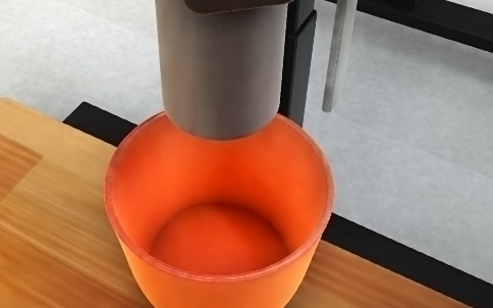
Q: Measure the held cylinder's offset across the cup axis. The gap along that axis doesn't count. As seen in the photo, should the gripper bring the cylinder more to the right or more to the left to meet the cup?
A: It should bring it more to the left.
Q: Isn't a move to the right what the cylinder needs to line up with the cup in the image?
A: No
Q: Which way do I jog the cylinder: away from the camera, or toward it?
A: toward
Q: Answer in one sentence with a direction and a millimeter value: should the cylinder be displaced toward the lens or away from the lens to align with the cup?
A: It should be displaced 8.1 mm toward the lens.
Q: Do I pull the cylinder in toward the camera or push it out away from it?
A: Pull it in toward the camera, 8.1 mm.
